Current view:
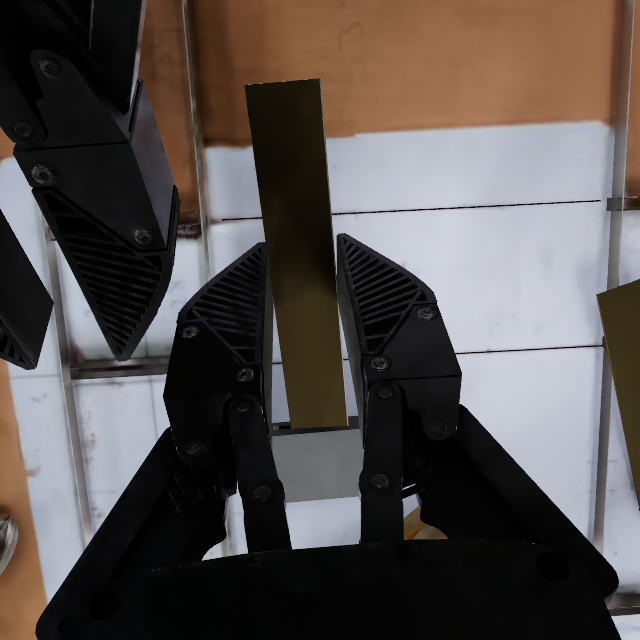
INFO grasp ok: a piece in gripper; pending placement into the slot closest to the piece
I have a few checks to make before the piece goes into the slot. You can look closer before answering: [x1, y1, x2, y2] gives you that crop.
[180, 250, 410, 480]
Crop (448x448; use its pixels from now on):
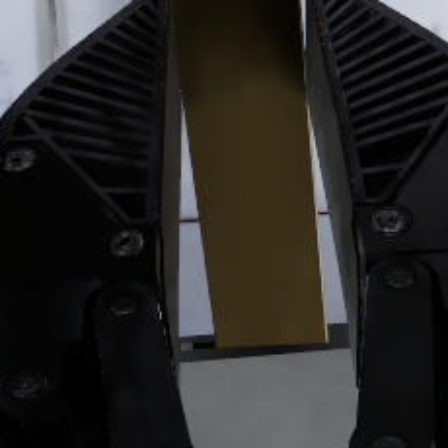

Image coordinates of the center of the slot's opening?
[248, 341]

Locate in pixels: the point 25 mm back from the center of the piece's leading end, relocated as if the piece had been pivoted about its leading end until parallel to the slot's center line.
[265, 254]

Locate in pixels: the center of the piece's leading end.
[272, 344]

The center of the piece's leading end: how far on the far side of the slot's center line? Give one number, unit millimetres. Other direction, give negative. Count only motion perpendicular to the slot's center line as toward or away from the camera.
-6

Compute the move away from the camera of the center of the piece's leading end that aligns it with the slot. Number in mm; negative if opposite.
6

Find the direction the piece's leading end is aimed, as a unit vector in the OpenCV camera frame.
[0.09, 0.88, 0.46]

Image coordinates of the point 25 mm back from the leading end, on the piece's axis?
[261, 244]

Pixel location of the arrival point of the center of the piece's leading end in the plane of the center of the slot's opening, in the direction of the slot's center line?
[273, 358]

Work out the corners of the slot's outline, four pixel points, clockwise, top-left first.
[191, 343], [304, 333], [305, 339], [191, 349]

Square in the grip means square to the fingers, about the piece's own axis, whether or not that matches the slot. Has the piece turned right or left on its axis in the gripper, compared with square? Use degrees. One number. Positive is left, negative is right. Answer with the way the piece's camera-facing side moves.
5

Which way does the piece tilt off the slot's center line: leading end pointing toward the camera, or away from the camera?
toward

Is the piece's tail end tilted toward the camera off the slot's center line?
no

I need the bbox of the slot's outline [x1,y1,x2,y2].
[191, 333, 305, 349]

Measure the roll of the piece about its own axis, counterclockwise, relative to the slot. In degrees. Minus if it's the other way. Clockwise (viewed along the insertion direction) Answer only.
-5

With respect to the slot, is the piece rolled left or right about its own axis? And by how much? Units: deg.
left, 5°

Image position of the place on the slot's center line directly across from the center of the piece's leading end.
[247, 326]

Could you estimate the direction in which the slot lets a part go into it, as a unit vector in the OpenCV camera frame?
[0.05, 0.82, 0.57]

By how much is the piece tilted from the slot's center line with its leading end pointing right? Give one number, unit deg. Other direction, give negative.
1

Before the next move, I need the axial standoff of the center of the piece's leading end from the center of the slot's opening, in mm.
4 mm
